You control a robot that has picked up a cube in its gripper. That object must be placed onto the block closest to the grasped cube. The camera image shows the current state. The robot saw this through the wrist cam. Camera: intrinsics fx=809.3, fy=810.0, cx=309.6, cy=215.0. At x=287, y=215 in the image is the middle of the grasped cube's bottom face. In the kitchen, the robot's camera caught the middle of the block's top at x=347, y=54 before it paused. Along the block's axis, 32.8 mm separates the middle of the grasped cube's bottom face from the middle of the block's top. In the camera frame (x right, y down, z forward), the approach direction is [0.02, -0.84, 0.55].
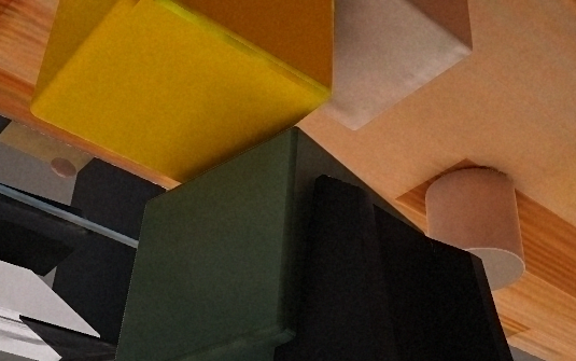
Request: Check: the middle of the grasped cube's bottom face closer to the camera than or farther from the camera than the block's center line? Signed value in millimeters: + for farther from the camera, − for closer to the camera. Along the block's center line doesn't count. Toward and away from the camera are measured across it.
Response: -0.4
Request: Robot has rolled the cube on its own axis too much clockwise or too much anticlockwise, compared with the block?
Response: clockwise
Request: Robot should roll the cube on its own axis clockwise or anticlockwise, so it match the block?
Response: anticlockwise
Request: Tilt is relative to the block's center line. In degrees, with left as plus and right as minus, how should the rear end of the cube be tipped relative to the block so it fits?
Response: -2°
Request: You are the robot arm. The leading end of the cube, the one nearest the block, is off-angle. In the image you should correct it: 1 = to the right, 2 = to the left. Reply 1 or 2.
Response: 2
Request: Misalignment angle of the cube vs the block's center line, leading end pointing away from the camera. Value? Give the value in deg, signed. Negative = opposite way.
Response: 2
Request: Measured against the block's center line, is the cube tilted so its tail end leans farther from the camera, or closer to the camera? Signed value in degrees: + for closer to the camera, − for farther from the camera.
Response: 2
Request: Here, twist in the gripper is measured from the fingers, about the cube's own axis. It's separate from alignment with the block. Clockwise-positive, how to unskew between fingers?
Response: -9°
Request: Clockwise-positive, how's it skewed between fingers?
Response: +9°
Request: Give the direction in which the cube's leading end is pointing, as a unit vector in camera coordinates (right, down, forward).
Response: [0.05, -0.82, 0.57]
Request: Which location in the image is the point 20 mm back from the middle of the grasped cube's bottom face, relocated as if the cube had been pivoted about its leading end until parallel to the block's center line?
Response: x=282, y=343
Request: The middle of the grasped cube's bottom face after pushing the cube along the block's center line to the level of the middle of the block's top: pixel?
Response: x=295, y=51
